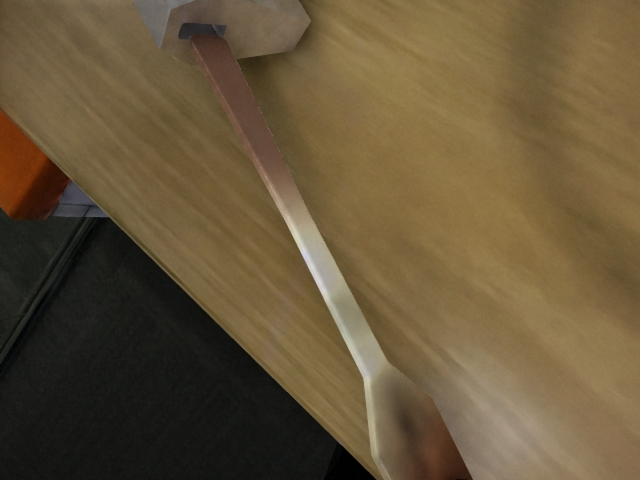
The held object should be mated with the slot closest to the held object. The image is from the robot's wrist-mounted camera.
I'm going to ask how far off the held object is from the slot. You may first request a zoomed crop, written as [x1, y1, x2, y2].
[120, 0, 300, 180]
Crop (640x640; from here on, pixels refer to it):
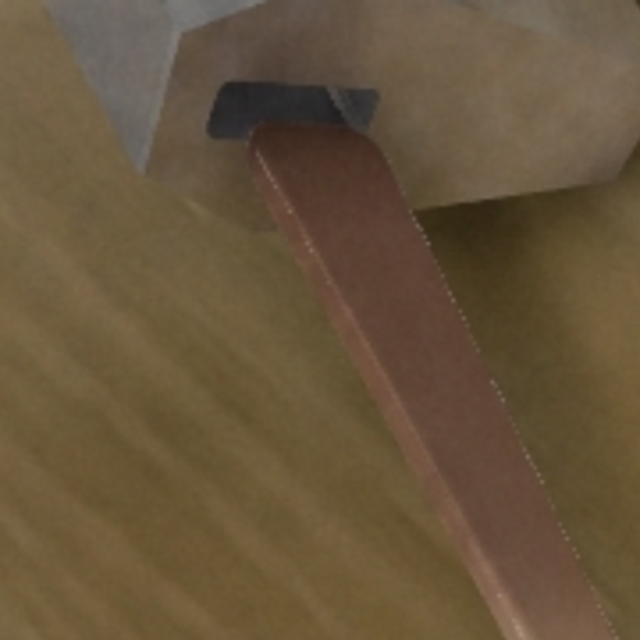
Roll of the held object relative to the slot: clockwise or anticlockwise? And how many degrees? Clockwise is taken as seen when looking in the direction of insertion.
Anticlockwise, 1°
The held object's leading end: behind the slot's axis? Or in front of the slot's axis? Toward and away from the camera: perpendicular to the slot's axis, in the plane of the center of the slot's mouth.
Behind
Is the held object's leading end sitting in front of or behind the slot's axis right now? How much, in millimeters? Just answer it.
Behind, 1.5 mm
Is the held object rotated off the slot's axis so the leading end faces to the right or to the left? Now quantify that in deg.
Right, 2°
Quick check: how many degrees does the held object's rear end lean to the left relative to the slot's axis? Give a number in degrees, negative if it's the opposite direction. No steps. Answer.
+2
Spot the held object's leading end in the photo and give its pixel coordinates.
[302, 132]
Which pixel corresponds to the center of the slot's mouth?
[295, 113]
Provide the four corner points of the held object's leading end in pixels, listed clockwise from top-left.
[244, 112], [367, 122], [356, 150], [234, 142]
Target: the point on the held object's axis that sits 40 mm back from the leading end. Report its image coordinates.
[520, 555]
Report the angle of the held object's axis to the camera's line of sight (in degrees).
51°
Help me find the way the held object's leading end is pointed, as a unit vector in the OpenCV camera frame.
[-0.46, -0.88, 0.12]
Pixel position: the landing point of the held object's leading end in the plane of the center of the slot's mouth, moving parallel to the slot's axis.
[299, 127]
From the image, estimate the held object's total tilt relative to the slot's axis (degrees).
3°
